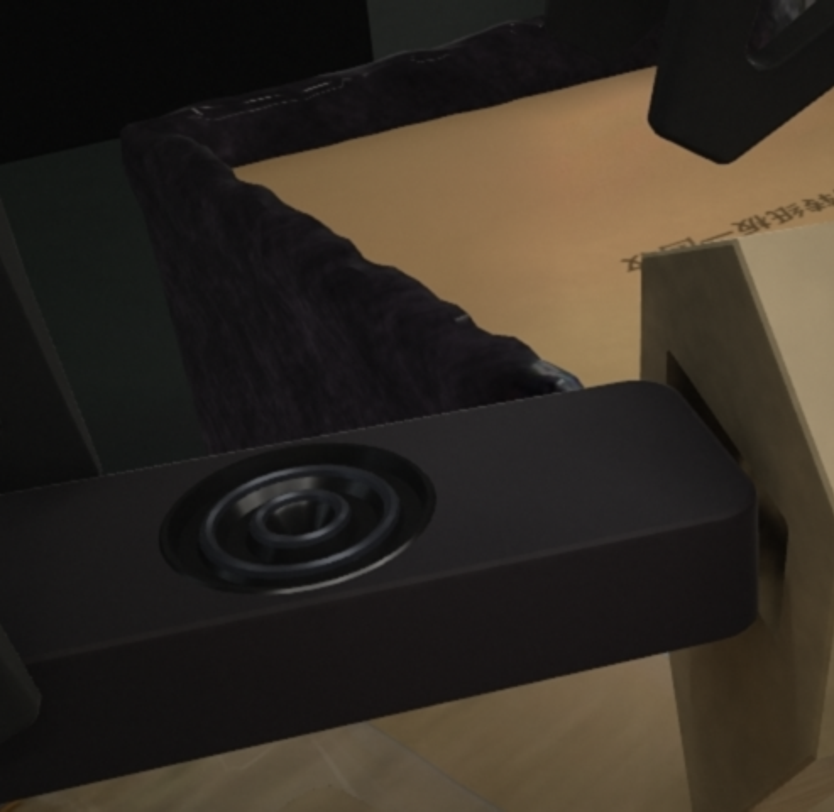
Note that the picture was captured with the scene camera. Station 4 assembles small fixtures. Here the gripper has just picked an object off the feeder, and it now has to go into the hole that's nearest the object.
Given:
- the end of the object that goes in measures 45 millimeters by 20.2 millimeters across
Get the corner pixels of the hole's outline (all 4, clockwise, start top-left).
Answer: (666, 345), (790, 525), (777, 644), (663, 454)
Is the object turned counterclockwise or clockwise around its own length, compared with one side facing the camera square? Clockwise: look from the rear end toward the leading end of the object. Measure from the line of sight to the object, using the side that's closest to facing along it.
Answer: clockwise
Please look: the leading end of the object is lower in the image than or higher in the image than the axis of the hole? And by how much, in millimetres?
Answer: 0 mm
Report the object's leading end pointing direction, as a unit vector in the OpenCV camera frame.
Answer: [0.97, -0.16, 0.20]
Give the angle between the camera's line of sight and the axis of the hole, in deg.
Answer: 71°
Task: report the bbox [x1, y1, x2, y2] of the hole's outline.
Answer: [663, 345, 790, 644]
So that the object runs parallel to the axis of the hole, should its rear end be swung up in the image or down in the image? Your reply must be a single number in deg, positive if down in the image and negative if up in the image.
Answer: 1
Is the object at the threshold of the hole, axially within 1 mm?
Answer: yes
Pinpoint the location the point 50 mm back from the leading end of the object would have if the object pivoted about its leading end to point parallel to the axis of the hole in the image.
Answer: (396, 557)
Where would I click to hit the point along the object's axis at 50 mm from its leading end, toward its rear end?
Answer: (395, 549)
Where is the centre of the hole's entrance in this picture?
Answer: (718, 485)
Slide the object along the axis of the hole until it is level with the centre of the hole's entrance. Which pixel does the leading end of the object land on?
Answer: (721, 488)
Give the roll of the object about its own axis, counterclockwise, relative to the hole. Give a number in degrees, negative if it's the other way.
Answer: 8
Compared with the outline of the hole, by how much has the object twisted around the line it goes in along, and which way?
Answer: Anticlockwise, 8°.
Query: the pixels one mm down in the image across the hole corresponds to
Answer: 6.5
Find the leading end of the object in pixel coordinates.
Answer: (718, 488)
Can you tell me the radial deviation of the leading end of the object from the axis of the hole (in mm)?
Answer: 1 mm
